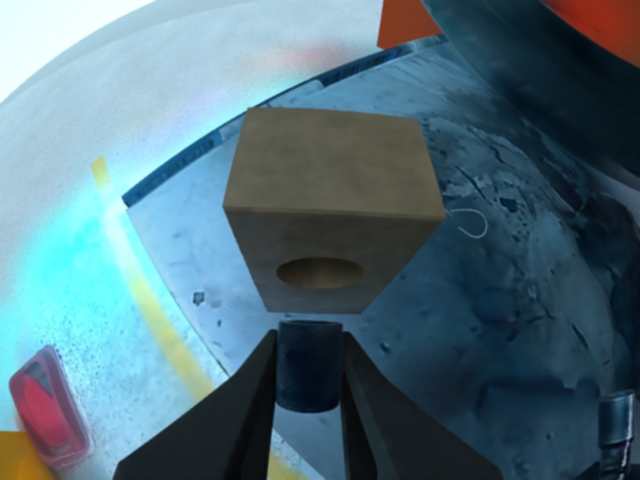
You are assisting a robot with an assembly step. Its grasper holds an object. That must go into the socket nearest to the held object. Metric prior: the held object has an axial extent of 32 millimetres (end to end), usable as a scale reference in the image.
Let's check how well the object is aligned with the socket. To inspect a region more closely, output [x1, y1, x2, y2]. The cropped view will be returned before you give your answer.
[200, 200, 470, 470]
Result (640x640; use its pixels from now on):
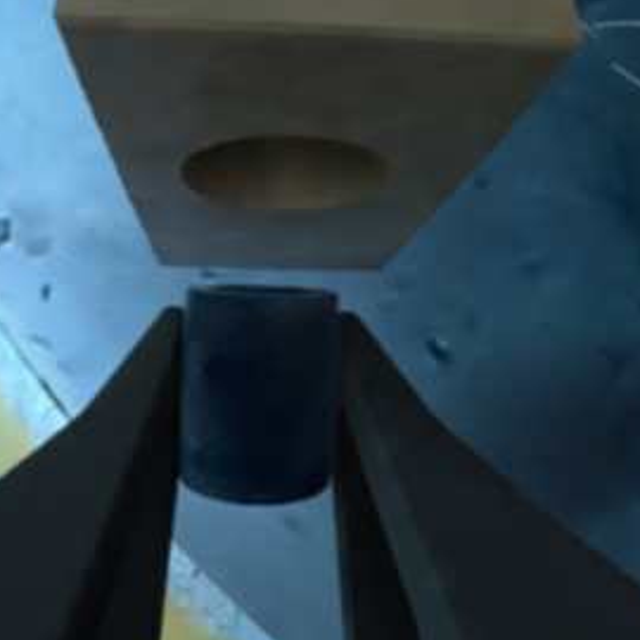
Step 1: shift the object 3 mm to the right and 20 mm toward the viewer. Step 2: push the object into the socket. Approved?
No. Swing the object's tail end 14.8° toward the viewer, pivoting on its leading end. Then make that move, and guide it straight in.
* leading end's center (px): (261, 289)
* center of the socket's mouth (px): (286, 178)
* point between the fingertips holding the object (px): (259, 336)
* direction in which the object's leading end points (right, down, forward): [0.04, -0.98, 0.21]
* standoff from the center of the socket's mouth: 12 mm
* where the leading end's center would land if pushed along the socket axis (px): (262, 219)
